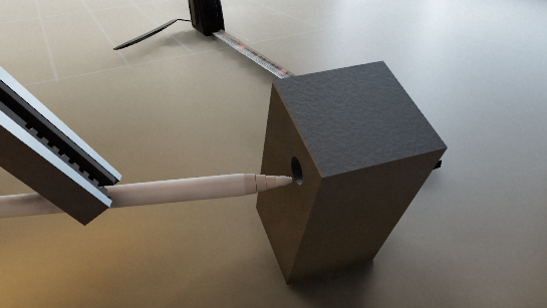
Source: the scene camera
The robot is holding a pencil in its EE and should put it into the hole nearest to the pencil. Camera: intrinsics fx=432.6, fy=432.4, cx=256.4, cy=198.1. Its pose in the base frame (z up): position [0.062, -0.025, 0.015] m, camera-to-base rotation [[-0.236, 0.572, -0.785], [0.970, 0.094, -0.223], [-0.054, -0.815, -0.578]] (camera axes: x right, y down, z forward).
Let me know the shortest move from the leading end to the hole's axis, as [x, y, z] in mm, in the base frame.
[-1.0, -0.7, 2.7]

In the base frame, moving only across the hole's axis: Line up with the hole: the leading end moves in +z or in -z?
+z

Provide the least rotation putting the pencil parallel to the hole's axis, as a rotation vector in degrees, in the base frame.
[-1, -1, 16]

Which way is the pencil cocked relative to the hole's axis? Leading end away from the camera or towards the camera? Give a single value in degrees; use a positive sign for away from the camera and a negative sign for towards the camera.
-14

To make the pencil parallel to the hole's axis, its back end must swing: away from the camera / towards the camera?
towards

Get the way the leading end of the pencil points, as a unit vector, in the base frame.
[-0.28, 0.96, 0.02]

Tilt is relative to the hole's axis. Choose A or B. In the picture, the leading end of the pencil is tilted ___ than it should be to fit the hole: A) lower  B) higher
A

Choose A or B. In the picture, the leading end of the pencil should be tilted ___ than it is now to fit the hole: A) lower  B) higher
B
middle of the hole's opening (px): (296, 170)
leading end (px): (293, 179)
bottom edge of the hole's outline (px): (300, 184)
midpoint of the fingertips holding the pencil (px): (101, 197)
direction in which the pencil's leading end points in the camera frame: [1.00, -0.09, 0.00]
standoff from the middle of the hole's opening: 2 mm
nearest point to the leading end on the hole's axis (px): (291, 171)
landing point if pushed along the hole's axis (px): (298, 178)
